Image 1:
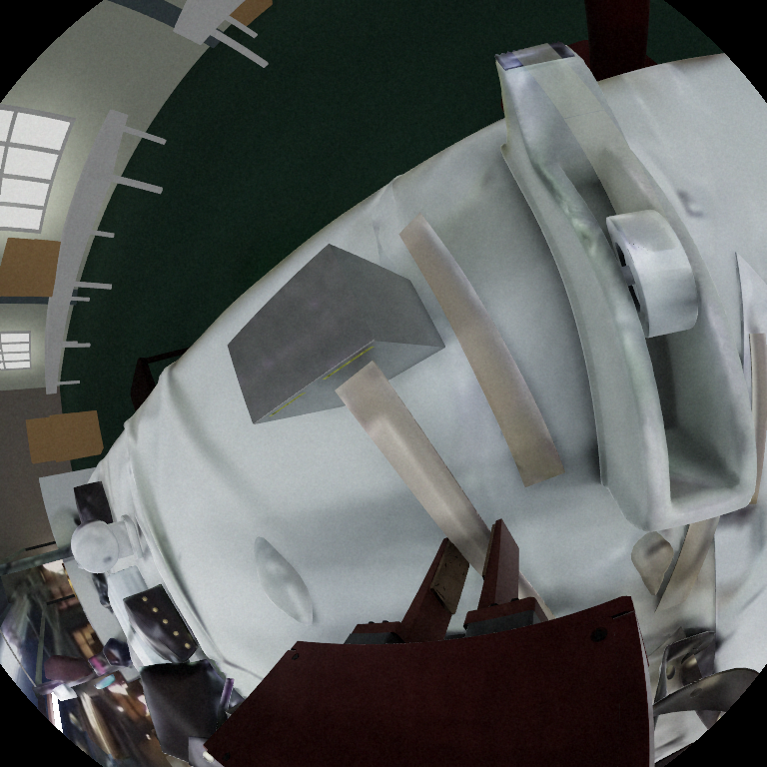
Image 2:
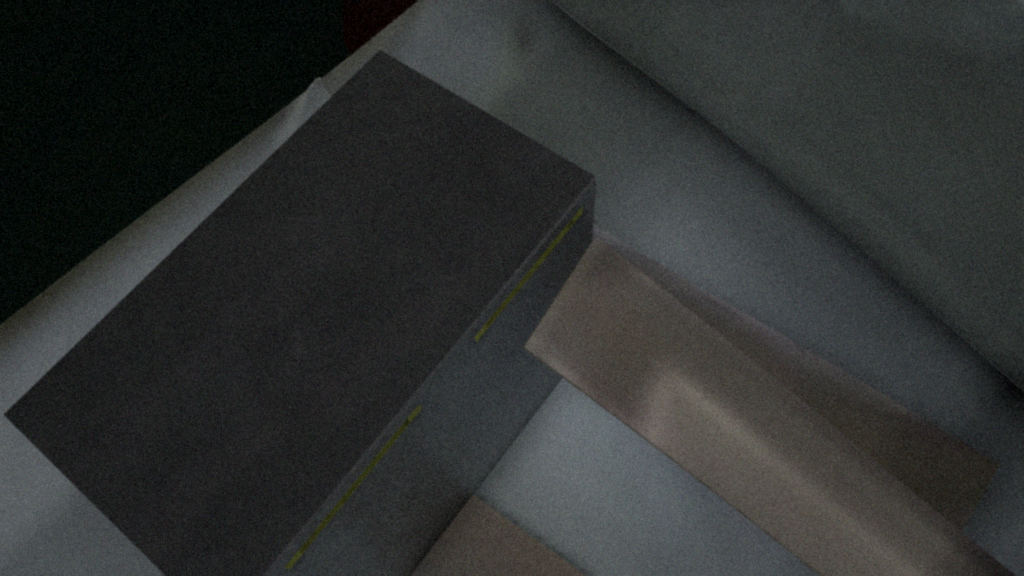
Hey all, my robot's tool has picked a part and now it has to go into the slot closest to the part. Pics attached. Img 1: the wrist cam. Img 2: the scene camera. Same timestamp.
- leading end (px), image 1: [352, 374]
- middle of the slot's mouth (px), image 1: [346, 363]
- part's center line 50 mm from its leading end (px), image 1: [416, 460]
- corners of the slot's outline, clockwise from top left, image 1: [326, 376], [366, 349], [369, 349], [328, 376]
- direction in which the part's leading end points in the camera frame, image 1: [-0.59, -0.80, -0.10]
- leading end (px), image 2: [557, 288]
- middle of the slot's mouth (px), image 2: [530, 272]
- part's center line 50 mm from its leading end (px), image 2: [781, 459]
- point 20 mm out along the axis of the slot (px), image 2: [625, 334]
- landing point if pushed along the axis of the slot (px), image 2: [531, 271]
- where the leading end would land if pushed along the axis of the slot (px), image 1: [347, 363]
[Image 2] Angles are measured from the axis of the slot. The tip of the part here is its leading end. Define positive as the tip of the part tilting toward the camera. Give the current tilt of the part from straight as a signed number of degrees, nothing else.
19
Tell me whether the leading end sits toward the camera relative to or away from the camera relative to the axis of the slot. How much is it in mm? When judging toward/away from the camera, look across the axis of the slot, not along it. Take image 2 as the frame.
away, 0.3 mm
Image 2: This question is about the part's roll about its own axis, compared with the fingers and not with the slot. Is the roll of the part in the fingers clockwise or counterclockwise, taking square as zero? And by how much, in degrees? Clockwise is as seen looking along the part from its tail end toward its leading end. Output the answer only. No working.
0 degrees
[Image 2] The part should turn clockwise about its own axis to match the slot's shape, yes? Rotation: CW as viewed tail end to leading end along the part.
no
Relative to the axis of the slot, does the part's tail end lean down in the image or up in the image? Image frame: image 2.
down
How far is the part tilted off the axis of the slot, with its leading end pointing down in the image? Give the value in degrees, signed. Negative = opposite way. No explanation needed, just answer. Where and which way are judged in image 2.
-4
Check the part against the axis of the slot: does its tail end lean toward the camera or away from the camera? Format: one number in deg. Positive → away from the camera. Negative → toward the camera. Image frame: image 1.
15
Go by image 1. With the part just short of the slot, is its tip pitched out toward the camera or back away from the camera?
Out toward the camera
